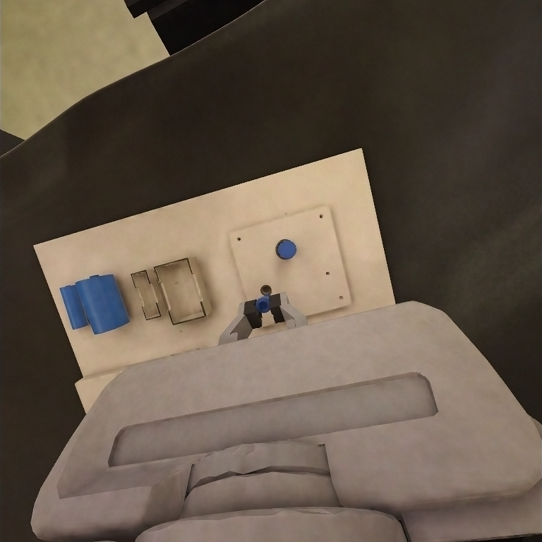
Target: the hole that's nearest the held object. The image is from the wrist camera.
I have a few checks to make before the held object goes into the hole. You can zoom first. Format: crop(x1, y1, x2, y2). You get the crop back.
crop(220, 250, 320, 350)
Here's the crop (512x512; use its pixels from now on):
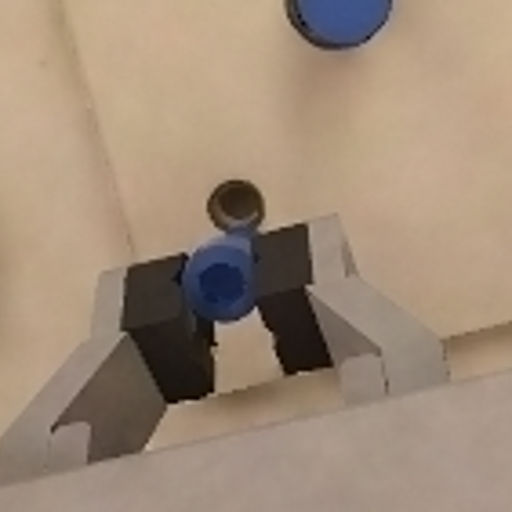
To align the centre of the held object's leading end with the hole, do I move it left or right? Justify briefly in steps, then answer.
Leading end at (243, 246), hole at (236, 207)
Gap along the axis ≈ 31.6 mm
Pushed straight in, it lands at (251, 211)
Its miss has a component of 15.0 px right
Scale that way ≈ 4.69 px/mm
Offset = 15.0 / 4.69 = 3.2 mm
Answer: left
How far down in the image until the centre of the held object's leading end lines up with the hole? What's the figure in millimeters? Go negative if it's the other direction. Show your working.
Leading end at (243, 246), hole at (236, 207)
Gap along the axis ≈ 31.6 mm
Pushed straight in, it lands at (251, 211)
Its miss has a component of 3.5 px down in the image
Scale that way ≈ 4.59 px/mm
Offset = 3.5 / 4.59 = 0.8 mm
Answer: -0.8
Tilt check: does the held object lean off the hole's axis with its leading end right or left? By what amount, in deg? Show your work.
Leading end at (243, 246)
20 mm back along its center line: (228, 271)
If it were straight, that would be at (237, 274)
The difference has a component of 9.2 px left
At about 6.09 px/mm, that's 9.2 / 6.09 = 1.5 mm
Its tail end leans asin(1.5 / 20) = 4° that way, so its leading end points right
Answer: 4° right
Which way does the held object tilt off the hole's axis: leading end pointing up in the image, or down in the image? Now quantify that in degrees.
1° down
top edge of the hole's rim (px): (236, 186)
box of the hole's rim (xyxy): [215, 187, 257, 228]
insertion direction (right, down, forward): [0.04, -0.11, 0.99]
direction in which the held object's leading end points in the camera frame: [0.11, -0.08, 0.99]
